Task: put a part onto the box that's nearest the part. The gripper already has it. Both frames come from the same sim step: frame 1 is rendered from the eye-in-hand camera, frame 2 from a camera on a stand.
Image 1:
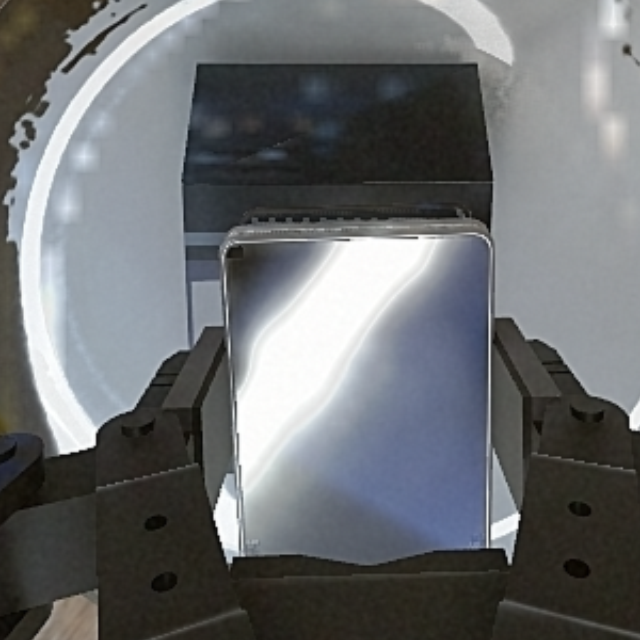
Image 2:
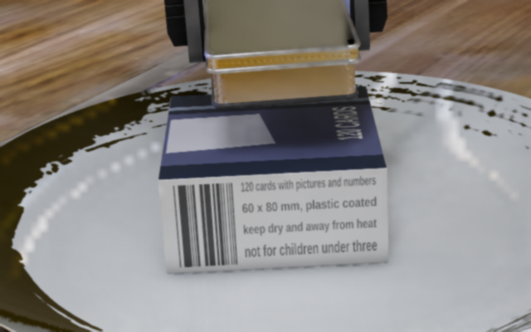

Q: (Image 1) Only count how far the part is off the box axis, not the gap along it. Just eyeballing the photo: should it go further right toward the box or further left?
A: It should go further left.
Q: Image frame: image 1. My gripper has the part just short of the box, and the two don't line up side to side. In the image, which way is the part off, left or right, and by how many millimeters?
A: Right, 4.9 mm
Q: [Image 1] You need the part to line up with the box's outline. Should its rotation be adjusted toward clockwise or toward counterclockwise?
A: It should be adjusted toward clockwise.
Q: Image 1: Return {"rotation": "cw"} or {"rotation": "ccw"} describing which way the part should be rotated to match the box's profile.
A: {"rotation": "cw"}
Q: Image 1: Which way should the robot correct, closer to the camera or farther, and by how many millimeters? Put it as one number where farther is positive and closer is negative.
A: +5.1 mm
